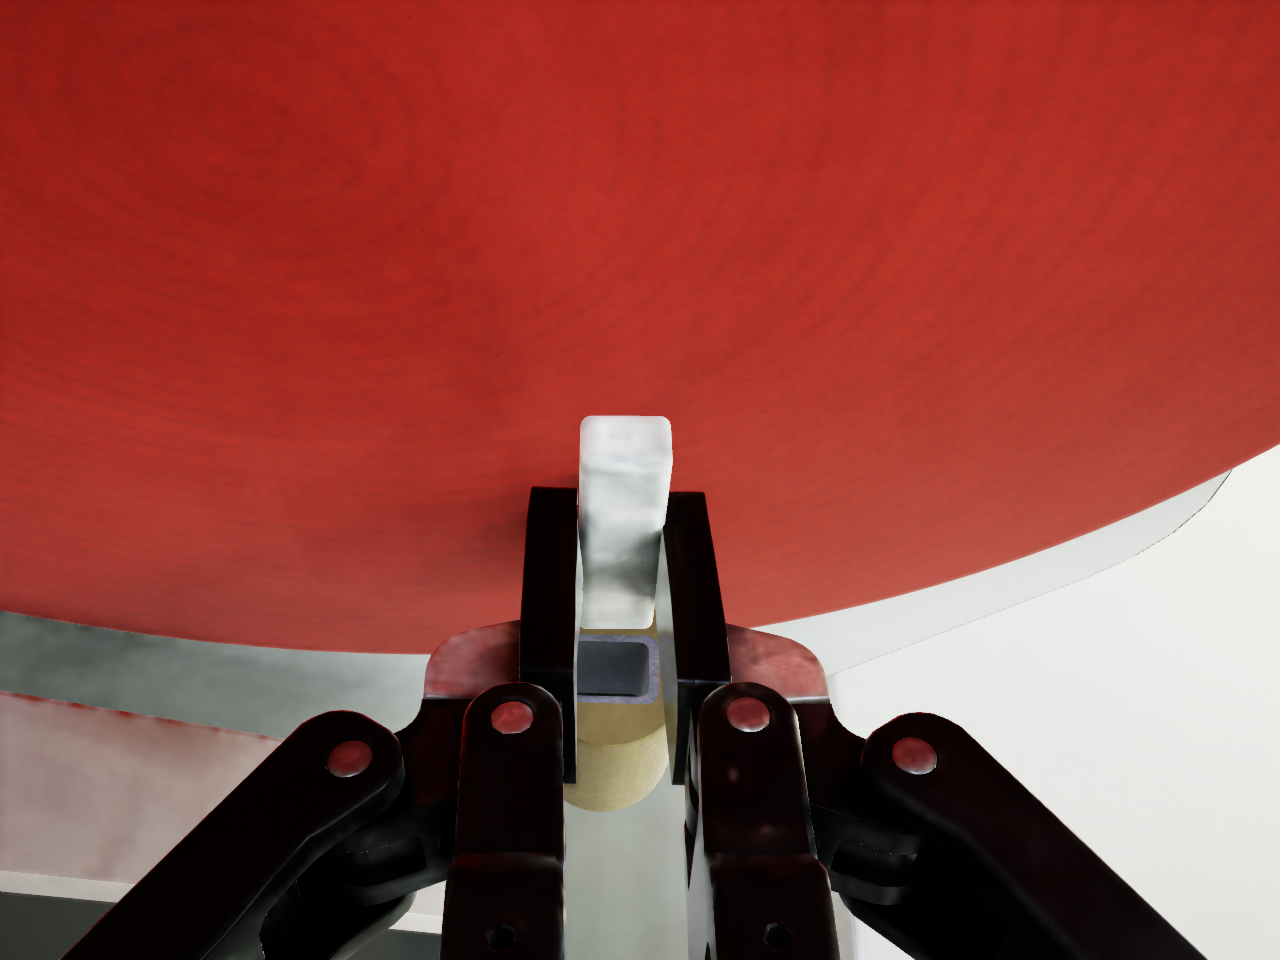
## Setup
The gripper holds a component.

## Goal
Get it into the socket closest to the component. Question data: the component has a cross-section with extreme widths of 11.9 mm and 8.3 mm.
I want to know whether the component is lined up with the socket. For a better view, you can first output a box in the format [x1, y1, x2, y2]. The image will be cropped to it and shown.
[440, 470, 760, 790]
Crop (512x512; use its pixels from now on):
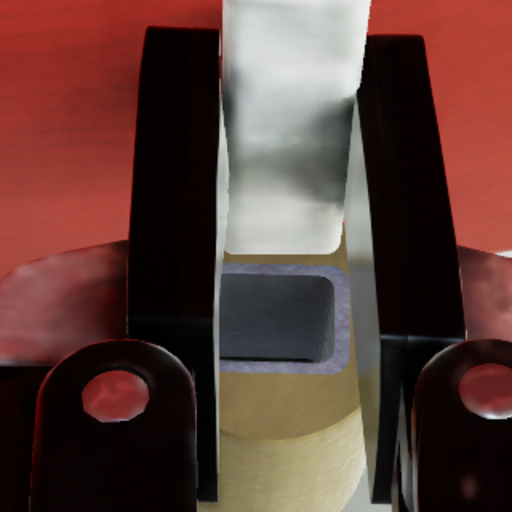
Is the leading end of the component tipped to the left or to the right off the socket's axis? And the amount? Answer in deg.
Right, 0.9 deg
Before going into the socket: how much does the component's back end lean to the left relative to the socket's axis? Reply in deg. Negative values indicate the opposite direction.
0.9
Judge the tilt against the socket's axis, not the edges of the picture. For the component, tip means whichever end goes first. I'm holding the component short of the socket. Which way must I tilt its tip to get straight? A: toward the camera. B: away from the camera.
B
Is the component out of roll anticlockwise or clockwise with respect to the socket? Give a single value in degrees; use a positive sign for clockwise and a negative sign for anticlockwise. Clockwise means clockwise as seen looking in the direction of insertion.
-1.8
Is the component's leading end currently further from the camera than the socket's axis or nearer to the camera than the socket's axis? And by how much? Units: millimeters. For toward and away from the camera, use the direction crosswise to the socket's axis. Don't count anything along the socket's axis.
Further, 3 mm
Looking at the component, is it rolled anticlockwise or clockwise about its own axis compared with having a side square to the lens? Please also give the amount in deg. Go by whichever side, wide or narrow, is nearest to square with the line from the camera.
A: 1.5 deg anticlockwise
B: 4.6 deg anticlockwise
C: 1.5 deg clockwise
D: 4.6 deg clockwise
B
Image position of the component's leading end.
[279, 222]
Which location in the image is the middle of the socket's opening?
[272, 317]
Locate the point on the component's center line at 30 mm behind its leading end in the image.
[290, 63]
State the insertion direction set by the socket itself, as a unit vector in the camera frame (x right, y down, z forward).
[-0.06, 0.48, 0.87]
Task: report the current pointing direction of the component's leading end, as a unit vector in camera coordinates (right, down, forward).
[-0.05, 0.55, 0.83]
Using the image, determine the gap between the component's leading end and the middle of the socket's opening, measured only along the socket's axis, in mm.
19 mm
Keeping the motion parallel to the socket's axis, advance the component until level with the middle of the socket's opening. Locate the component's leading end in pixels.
[272, 289]
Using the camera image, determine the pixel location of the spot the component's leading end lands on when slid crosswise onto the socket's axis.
[279, 252]
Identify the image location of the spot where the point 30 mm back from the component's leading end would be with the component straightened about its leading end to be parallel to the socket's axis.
[293, 87]
